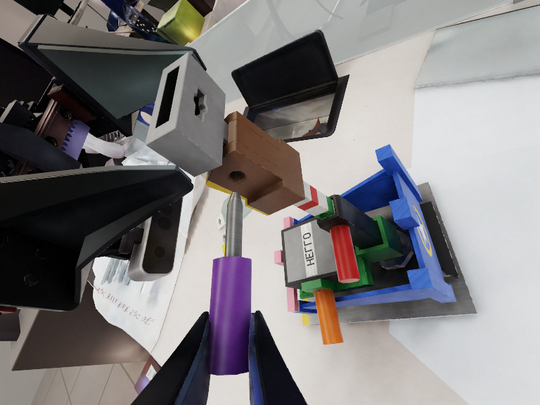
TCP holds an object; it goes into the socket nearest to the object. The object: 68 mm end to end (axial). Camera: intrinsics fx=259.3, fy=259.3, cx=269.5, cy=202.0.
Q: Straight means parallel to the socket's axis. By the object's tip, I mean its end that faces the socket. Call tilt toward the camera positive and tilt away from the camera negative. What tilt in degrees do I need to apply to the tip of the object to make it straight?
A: -5.7°
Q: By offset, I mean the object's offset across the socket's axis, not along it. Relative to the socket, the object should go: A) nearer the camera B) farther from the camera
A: B
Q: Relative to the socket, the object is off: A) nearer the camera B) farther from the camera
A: A
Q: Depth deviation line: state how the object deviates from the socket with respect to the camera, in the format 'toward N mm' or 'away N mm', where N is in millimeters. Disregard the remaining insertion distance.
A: toward 3 mm
